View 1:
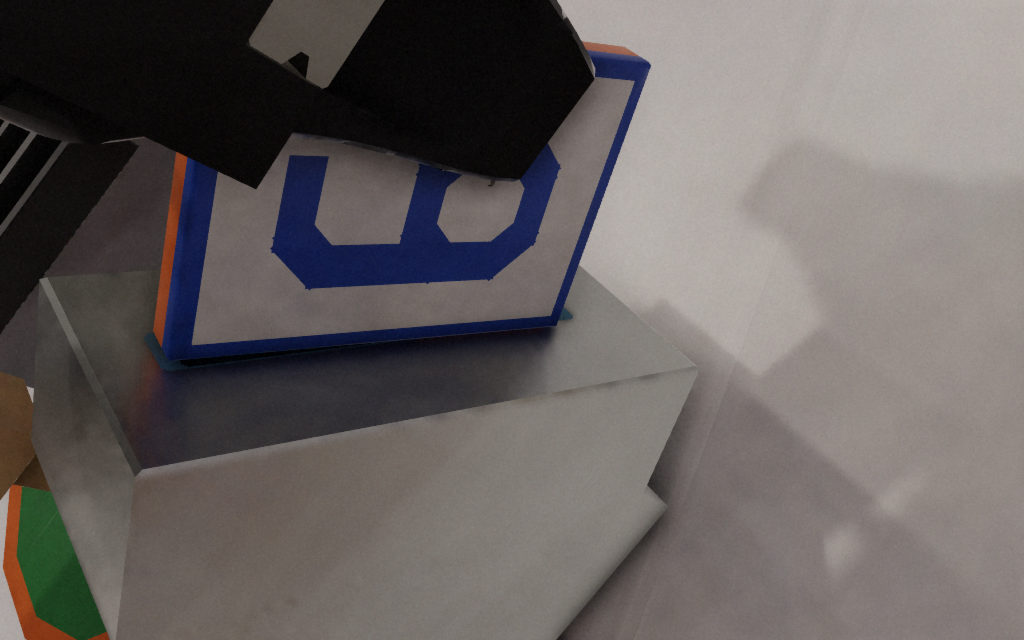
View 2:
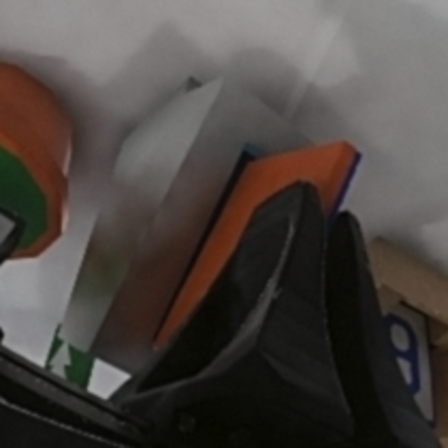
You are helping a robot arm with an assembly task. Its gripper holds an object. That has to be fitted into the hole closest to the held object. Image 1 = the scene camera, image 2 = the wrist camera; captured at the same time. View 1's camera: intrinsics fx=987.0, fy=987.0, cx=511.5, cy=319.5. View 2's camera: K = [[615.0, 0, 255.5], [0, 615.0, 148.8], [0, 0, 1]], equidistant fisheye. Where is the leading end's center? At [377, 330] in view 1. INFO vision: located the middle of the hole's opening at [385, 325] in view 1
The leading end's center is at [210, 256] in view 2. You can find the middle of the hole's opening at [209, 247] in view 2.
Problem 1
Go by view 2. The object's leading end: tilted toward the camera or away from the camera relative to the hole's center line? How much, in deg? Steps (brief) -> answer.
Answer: Leading end at [210, 256]
10 mm back along its center line: [226, 256]
If it were straight, that would be at [226, 256]
The difference has a component of 0.0 px toward the camera
At about 2.81 px/mm, that's 0.0 / 2.81 = 0.0 mm
Its tail end leans asin(0.0 / 10) = 0° that way
=> 0 degrees
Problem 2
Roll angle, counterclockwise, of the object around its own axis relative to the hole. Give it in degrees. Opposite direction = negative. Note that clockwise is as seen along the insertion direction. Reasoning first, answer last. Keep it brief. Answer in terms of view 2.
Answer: Across its leading end, its midline runs from [161, 352] to [256, 167]
Matched to the hole, that would run from [164, 354] to [253, 164]
So it's rolled about 2° clockwise
=> -2
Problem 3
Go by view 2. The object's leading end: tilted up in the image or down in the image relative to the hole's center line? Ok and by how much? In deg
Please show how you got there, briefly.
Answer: Leading end at [210, 256]
10 mm back along its center line: [226, 256]
If it were straight, that would be at [226, 256]
The difference has a component of 0.3 px up in the image
At about 3.24 px/mm, that's 0.3 / 3.24 = 0.1 mm
Its tail end leans asin(0.1 / 10) = 1° that way, so its leading end points down in the image
=> Down, 1 degree
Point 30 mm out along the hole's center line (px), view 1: [428, 160]
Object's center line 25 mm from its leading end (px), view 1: [413, 193]
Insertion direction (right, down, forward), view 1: [-0.28, 0.83, 0.49]
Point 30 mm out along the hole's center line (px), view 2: [261, 248]
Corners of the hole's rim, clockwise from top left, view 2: [243, 148], [262, 162], [174, 352], [151, 340]
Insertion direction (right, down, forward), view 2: [-0.55, 0.13, 0.83]
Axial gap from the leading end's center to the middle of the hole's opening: 0.3 mm
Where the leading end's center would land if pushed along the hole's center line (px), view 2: [210, 256]
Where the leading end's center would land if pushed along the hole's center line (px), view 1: [377, 332]
